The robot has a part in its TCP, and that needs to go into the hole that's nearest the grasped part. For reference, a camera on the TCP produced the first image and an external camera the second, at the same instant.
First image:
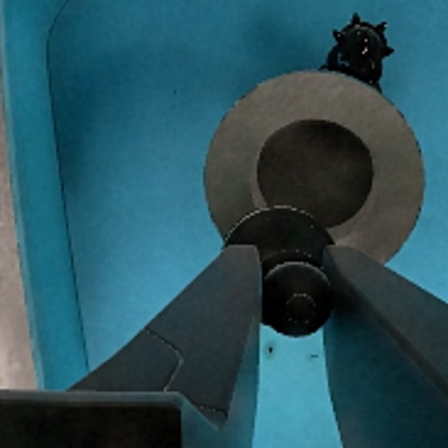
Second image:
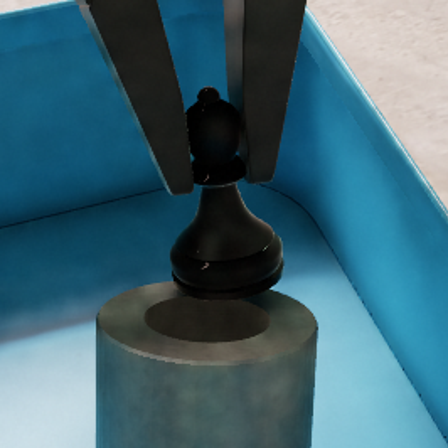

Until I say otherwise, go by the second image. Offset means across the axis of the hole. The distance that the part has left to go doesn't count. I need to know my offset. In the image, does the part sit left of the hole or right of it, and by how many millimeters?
Right of it, 3.4 mm
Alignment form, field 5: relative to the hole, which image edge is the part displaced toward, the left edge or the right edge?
Right edge
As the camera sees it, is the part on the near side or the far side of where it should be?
the far side
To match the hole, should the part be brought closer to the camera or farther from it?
Closer
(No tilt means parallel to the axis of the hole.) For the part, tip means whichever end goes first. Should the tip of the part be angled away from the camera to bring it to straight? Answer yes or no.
no
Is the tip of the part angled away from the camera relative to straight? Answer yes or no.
yes
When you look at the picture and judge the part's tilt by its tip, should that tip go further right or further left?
The tip should go further left.
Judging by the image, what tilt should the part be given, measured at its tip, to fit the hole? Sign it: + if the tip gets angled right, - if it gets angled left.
-8°
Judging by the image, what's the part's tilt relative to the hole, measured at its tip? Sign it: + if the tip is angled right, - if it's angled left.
8°
